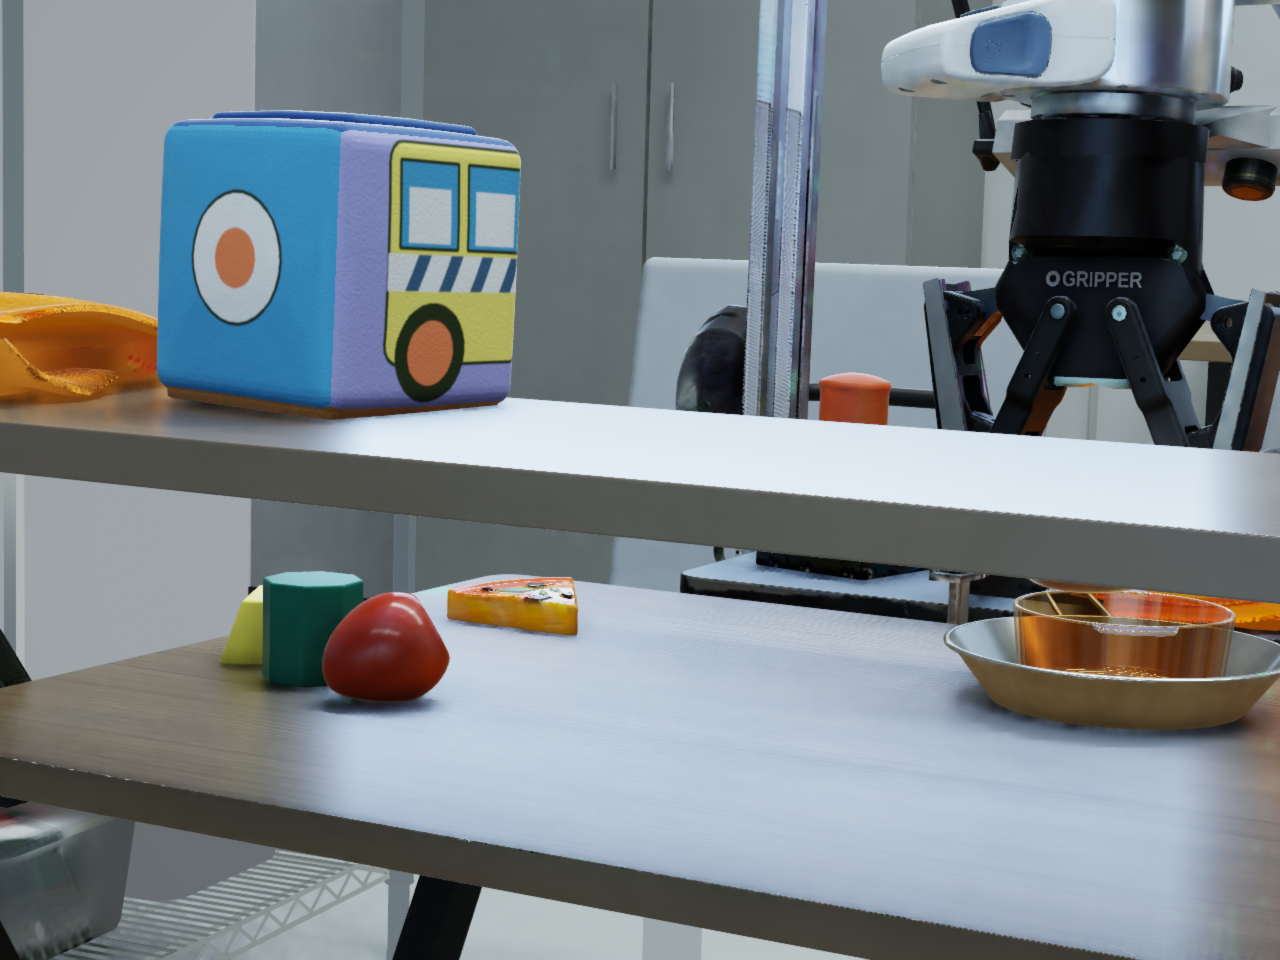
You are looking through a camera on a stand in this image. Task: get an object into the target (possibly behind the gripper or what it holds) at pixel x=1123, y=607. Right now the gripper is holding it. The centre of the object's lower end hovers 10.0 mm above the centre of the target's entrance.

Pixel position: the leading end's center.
x=1089, y=580
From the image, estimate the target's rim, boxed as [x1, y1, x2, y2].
[1018, 590, 1231, 625]
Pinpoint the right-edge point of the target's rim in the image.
x=1231, y=613
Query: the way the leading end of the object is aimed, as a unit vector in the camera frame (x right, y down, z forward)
[0.02, 0.97, 0.23]
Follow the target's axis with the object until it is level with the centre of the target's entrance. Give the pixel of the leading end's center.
x=1088, y=605
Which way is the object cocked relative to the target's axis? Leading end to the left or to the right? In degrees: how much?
Right, 1°
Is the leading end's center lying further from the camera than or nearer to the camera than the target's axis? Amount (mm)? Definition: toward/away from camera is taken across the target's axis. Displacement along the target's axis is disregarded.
Hard to tell from this view: somewhere between 7.0 mm nearer and 4.0 mm further. I'd look again from closer, or from another side.
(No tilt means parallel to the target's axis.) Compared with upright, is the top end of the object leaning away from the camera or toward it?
toward
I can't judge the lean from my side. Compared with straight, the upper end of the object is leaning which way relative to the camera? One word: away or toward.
toward
